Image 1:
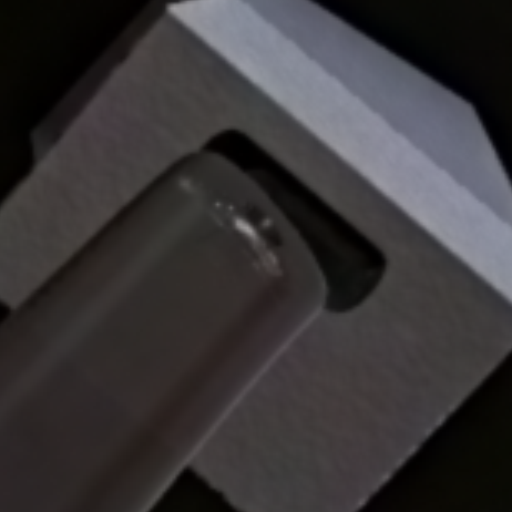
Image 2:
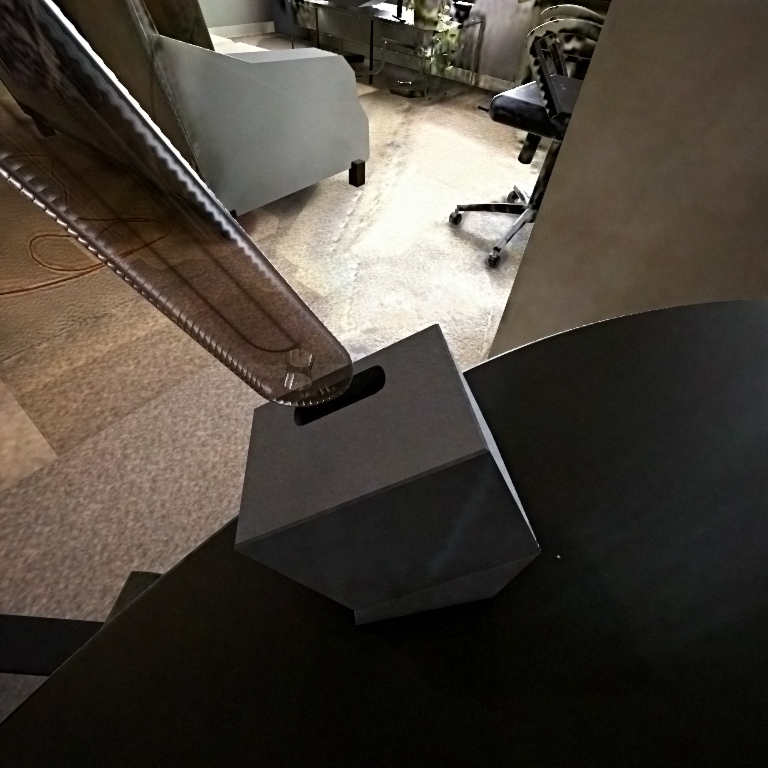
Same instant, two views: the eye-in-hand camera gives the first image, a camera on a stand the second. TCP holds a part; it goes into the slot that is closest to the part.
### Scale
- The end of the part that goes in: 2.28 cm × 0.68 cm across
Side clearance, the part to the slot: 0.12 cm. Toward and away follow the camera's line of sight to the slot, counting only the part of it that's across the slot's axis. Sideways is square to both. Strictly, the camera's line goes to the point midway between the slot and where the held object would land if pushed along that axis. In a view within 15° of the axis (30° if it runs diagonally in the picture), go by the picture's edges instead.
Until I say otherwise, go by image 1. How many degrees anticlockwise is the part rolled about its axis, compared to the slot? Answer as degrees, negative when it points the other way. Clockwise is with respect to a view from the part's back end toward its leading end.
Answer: -9
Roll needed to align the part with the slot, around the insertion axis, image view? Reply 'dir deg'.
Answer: ccw 9
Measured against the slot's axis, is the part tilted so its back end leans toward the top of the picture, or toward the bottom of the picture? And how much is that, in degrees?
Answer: Down, 5 degrees
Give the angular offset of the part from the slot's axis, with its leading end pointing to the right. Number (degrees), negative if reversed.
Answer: +4
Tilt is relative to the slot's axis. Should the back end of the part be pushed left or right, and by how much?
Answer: Right, 4°
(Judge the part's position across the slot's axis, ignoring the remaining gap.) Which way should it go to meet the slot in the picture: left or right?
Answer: Right
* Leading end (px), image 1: (260, 224)
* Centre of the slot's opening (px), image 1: (284, 221)
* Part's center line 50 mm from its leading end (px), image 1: (155, 331)
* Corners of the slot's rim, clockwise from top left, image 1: (226, 117), (398, 264), (342, 325), (173, 179)
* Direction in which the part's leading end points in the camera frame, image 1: [0.38, -0.28, 0.88]
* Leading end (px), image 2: (325, 394)
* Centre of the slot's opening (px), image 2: (338, 395)
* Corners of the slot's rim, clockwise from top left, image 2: (294, 402), (382, 361), (387, 388), (293, 430)
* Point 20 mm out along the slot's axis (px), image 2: (289, 338)
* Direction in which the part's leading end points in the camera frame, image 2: [0.42, 0.54, 0.73]
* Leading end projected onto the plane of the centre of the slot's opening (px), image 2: (332, 402)
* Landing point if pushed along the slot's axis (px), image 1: (264, 221)
